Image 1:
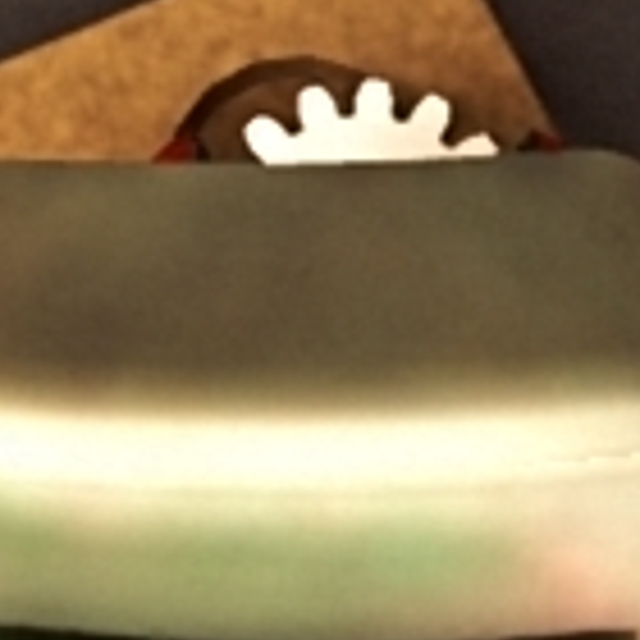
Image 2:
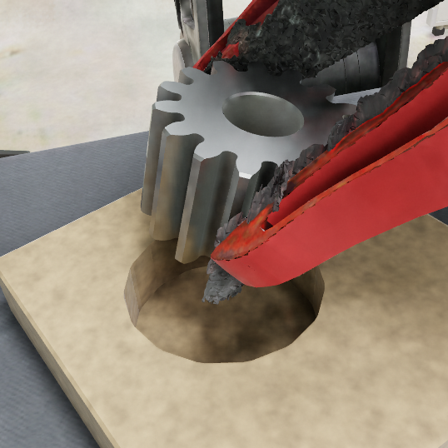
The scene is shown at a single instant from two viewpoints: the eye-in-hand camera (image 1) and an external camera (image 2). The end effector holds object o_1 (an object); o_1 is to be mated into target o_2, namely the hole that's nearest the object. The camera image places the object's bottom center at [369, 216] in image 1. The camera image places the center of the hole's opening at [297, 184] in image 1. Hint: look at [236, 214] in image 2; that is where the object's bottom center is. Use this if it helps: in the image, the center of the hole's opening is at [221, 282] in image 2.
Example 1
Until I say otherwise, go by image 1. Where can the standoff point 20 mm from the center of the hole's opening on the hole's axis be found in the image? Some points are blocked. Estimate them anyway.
[290, 165]
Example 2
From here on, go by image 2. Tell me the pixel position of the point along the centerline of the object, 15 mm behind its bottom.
[251, 157]
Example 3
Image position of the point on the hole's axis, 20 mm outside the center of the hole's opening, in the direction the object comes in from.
[217, 211]
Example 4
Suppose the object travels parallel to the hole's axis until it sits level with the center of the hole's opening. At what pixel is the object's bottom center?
[237, 243]
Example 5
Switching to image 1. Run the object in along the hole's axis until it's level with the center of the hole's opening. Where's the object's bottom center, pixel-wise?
[368, 222]
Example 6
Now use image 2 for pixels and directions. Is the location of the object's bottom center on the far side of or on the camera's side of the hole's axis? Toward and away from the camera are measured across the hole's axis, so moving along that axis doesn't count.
far side
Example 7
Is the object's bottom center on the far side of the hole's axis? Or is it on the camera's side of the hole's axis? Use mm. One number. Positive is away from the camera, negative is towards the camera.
12.1
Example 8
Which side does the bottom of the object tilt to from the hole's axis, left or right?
left
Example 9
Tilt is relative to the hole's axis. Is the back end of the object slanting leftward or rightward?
It slants rightward.
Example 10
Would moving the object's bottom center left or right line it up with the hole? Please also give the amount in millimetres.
3.9 mm left
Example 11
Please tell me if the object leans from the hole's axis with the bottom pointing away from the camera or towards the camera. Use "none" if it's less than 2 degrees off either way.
none
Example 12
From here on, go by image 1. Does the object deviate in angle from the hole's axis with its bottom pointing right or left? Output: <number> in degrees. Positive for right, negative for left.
2
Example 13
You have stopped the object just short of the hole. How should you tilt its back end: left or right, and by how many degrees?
Right, 2°
